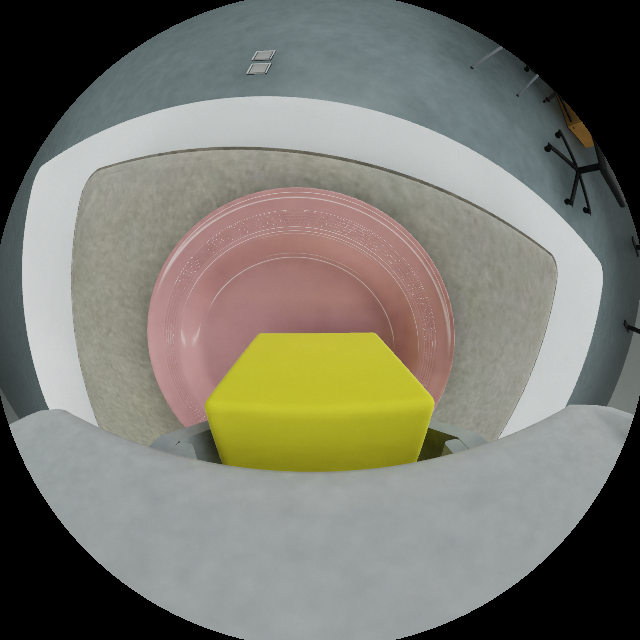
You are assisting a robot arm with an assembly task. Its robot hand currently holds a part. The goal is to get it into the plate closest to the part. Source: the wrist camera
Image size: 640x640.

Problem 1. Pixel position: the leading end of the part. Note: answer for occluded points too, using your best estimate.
(317, 386)
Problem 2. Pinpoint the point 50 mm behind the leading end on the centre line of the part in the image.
(319, 456)
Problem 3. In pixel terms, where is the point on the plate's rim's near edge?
(311, 192)
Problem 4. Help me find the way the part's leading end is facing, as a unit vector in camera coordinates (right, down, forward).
[-0.03, -0.22, 0.97]
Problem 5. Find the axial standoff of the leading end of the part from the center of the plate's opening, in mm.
9.5 mm
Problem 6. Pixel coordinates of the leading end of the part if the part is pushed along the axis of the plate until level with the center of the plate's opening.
(317, 378)
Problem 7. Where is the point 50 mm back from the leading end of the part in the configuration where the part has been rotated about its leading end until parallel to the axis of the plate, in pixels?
(317, 457)
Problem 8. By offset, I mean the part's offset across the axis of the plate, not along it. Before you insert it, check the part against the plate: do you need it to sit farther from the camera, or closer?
Closer
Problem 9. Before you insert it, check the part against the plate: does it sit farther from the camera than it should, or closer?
Farther
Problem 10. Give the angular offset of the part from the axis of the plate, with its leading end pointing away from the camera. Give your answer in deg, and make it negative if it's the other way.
+1
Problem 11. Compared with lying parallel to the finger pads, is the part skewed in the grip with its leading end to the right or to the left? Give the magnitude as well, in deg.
0 deg
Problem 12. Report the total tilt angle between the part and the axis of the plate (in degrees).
1 deg
